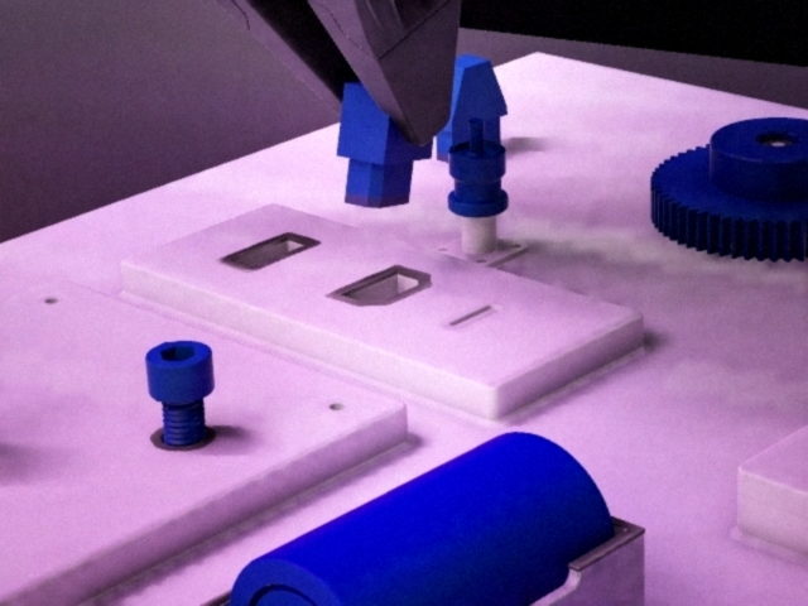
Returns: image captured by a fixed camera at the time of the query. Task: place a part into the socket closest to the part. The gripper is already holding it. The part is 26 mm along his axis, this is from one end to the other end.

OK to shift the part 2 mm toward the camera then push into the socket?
No. Swing the part's upper end 9° left and 10° toward the camera, pivoting on its bottom. Then make that move, and slide it straight in.
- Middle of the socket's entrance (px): [385, 287]
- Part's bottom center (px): [378, 202]
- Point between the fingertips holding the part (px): [398, 130]
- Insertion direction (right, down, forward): [0.04, 0.92, 0.38]
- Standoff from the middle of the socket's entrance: 19 mm
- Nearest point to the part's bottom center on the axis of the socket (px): [381, 205]
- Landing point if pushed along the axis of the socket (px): [382, 284]
